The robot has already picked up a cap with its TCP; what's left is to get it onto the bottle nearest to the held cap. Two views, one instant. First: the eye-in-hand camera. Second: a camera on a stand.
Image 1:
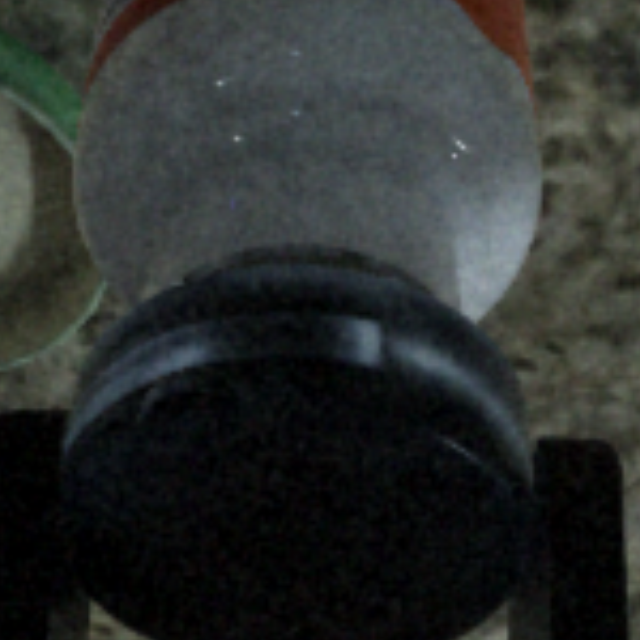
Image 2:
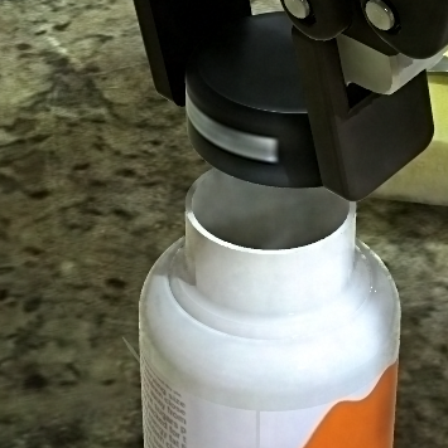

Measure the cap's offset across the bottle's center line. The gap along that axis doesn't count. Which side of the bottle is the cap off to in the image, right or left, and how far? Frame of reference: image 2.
Right, 5 mm
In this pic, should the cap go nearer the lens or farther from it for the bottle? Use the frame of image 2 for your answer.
Nearer
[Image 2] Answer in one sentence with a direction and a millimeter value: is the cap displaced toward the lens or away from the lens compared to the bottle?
It is displaced 5 mm away from the lens.
